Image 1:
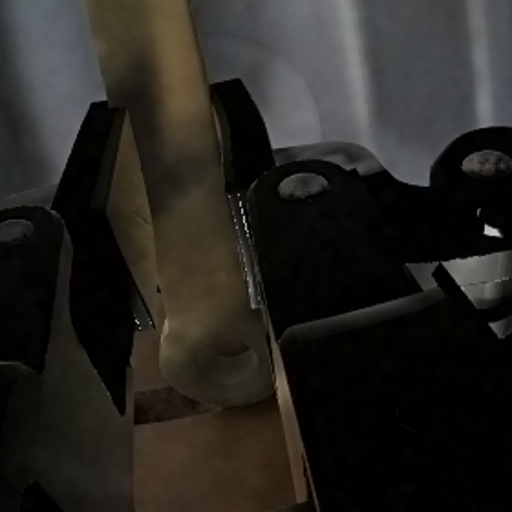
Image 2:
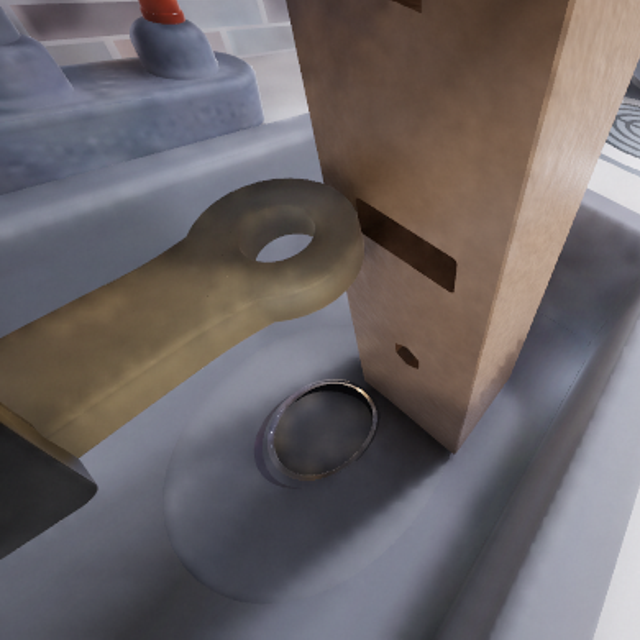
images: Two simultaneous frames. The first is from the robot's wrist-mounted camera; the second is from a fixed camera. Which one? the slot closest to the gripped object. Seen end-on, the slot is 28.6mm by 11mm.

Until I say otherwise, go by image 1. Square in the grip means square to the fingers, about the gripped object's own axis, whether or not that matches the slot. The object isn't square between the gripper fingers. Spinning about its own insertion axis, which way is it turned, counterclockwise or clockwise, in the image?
clockwise

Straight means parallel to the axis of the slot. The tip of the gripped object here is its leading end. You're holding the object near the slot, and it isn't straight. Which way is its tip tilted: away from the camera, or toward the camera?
toward

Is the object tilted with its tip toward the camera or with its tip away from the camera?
It's tilted 8° with its tip toward the camera.

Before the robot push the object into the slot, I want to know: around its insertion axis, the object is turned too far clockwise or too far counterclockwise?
Too far clockwise

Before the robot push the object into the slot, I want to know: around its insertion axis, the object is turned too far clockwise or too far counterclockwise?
Too far clockwise

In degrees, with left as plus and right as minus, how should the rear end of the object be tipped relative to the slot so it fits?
+3°

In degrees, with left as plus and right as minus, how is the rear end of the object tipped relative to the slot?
-3°

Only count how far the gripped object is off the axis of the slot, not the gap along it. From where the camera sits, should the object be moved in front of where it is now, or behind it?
behind

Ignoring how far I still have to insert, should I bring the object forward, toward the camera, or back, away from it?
I should bring it back.

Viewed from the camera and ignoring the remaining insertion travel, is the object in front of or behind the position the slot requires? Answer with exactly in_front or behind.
in_front

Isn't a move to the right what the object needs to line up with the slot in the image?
No

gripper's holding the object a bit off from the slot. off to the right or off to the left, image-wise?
to the right
